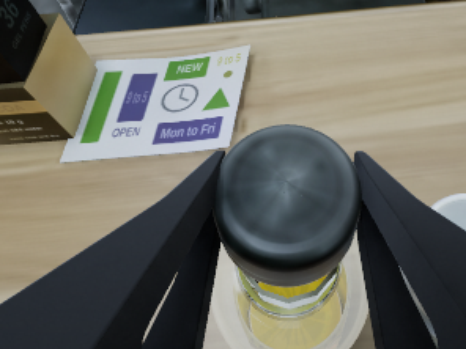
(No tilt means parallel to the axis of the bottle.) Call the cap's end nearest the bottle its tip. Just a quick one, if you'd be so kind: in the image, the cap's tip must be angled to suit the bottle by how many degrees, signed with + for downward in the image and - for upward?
-5°
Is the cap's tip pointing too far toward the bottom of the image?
Yes
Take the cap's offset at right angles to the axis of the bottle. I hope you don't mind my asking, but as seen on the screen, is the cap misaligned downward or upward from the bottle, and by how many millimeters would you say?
Upward, 3.8 mm
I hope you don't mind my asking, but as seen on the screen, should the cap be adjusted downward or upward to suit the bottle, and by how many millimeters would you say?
Downward, 3.8 mm
